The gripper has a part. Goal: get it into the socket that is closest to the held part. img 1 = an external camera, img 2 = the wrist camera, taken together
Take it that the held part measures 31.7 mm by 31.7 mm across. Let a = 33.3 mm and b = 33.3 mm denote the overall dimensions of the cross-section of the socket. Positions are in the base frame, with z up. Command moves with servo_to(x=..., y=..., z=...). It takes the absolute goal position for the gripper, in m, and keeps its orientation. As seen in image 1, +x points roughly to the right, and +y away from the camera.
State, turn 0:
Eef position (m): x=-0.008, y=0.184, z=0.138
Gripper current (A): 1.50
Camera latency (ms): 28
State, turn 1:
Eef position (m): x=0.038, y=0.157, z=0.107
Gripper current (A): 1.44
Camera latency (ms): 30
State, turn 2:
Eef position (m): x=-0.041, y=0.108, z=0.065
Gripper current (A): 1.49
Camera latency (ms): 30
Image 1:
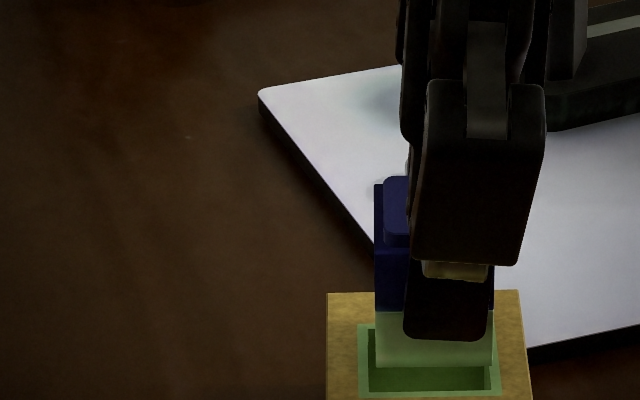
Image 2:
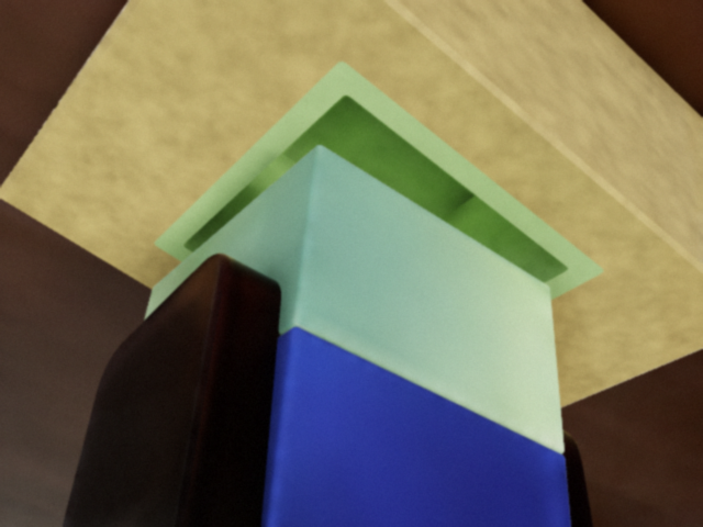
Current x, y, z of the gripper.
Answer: x=-0.041, y=0.108, z=0.065

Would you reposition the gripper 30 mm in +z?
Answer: servo_to(x=-0.041, y=0.108, z=0.095)

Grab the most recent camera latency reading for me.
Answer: 30 ms

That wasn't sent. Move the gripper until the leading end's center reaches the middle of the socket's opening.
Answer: servo_to(x=-0.043, y=0.105, z=0.058)
